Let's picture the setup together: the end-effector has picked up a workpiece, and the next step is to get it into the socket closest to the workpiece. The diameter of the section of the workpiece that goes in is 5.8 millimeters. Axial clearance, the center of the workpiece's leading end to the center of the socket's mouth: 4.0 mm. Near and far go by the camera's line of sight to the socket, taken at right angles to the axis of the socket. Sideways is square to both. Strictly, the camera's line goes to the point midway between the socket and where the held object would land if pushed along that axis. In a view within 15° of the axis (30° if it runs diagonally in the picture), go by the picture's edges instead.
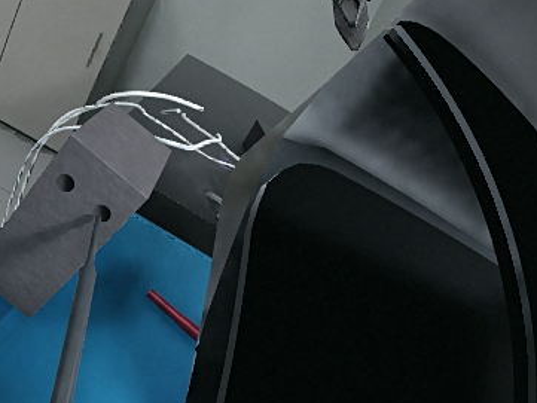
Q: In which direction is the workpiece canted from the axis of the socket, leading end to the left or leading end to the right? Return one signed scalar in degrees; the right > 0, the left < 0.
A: -13.6
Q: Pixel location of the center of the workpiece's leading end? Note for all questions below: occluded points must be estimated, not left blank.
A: (98, 217)
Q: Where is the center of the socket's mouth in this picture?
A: (101, 213)
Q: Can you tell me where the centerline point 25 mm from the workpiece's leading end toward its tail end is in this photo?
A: (90, 258)
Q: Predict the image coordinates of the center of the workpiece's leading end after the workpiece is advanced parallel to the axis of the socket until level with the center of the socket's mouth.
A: (101, 213)
